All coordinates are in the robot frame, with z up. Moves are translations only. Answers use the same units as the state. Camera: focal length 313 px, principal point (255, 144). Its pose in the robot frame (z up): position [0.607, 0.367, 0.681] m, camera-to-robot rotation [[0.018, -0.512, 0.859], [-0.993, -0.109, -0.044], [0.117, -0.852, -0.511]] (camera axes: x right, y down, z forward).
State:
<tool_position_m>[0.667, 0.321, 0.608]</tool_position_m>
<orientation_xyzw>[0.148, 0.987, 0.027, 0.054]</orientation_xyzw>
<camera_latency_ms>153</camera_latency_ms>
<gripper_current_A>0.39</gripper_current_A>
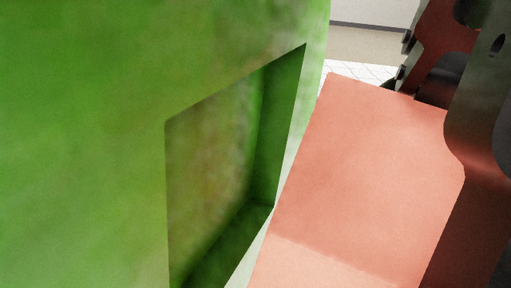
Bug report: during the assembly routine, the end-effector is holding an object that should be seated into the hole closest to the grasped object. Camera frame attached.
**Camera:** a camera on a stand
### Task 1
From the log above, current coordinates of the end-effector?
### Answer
[0.667, 0.321, 0.608]
